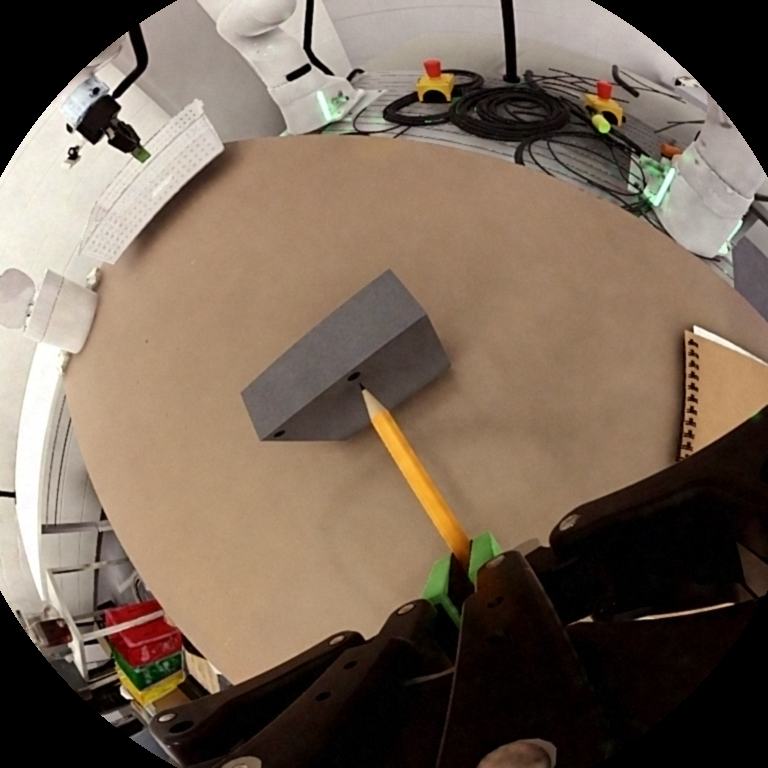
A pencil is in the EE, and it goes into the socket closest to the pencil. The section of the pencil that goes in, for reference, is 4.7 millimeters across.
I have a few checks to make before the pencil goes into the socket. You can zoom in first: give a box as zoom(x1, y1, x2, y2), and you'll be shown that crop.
zoom(320, 350, 420, 450)
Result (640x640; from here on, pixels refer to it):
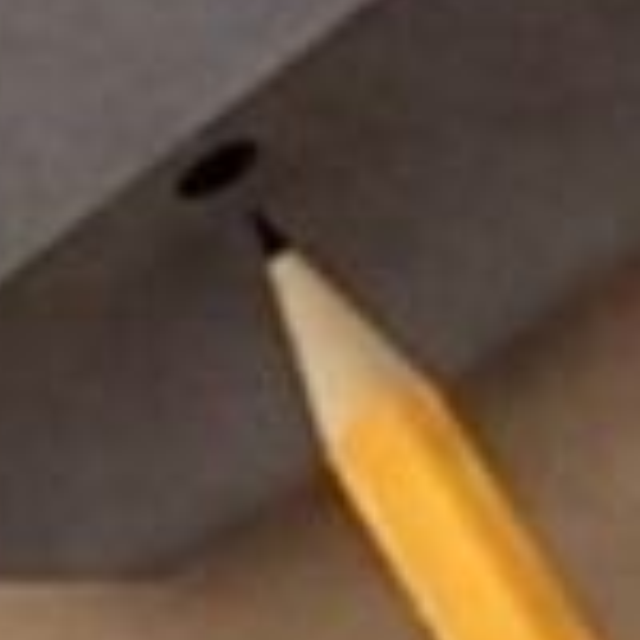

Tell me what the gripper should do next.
Shift the pencil 0.5 mm to the left and 3.4 mm nearer to the camera. Then guide it straight in.
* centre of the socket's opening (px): (218, 169)
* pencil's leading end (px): (251, 207)
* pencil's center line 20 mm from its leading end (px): (415, 478)
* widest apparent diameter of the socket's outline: 97 px
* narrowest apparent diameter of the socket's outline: 37 px
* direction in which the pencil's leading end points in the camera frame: [-0.51, -0.80, 0.32]
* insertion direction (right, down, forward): [-0.52, -0.80, 0.31]
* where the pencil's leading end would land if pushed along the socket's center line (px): (236, 183)
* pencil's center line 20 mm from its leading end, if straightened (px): (417, 477)
